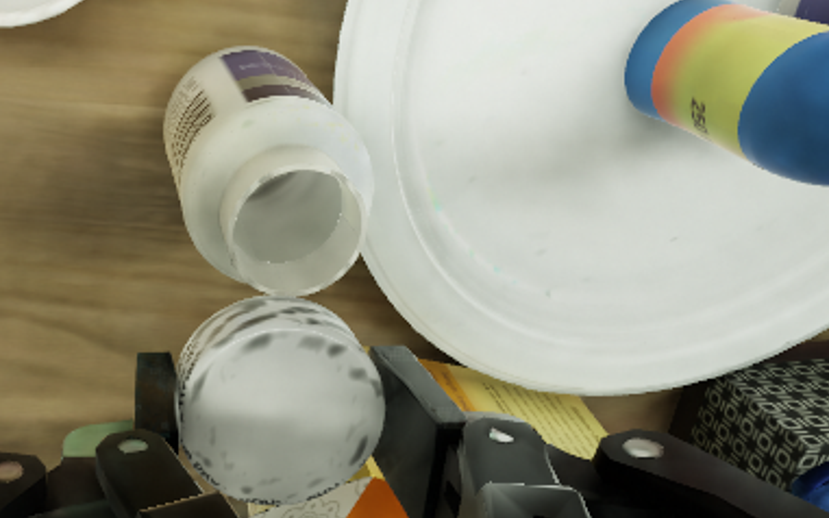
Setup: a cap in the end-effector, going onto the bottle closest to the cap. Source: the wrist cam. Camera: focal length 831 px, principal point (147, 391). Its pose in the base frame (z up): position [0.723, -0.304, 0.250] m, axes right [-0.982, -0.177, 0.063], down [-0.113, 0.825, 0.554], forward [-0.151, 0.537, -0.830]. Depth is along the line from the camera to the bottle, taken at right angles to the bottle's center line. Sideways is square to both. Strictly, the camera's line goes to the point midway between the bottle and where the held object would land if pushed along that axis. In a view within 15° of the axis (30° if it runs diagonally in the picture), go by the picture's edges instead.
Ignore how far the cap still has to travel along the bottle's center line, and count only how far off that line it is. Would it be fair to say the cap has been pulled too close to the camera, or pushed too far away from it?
pushed

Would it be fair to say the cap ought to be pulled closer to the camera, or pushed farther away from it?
pulled

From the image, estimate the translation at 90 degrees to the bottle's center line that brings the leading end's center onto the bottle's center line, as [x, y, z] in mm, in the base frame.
[-5.9, -21.9, 0.0]

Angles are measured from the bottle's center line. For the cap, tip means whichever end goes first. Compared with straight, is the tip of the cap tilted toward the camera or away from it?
The tip is tilted 9° away from the camera.

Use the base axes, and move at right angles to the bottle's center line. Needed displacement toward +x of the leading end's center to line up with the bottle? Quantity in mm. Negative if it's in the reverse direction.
-5.9

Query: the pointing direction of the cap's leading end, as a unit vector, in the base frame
[-0.07, 0.14, -0.99]

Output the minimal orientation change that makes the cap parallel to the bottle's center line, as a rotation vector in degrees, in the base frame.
[-8, -4, 0]

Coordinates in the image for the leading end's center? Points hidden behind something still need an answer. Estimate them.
(268, 381)

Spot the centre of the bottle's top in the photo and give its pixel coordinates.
(297, 233)

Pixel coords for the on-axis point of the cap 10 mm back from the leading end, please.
(276, 403)

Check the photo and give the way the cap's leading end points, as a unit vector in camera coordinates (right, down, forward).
[-0.02, -0.43, 0.90]

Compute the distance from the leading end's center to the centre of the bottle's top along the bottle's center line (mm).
27.2 mm

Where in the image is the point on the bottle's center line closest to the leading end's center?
(327, 290)

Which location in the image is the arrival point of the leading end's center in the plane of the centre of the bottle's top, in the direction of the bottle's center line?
(246, 317)
